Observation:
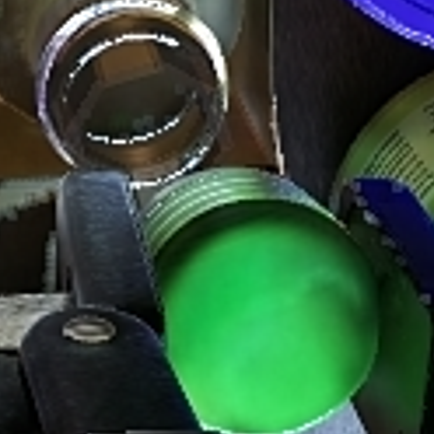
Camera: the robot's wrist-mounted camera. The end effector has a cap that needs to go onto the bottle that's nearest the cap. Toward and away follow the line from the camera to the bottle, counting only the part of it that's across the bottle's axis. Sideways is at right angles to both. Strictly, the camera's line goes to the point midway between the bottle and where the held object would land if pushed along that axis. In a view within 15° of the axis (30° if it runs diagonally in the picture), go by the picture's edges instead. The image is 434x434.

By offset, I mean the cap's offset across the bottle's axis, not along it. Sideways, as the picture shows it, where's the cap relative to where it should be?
Too far right
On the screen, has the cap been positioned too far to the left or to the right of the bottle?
It has been positioned too far to the right.
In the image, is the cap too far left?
No
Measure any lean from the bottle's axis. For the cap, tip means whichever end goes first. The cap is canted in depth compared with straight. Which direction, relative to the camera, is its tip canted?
Away from the camera
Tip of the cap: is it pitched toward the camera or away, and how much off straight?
Away, 12°
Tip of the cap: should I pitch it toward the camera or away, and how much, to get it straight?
Toward, 12°
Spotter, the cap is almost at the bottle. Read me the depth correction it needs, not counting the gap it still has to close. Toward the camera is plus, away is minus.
+12.2 mm
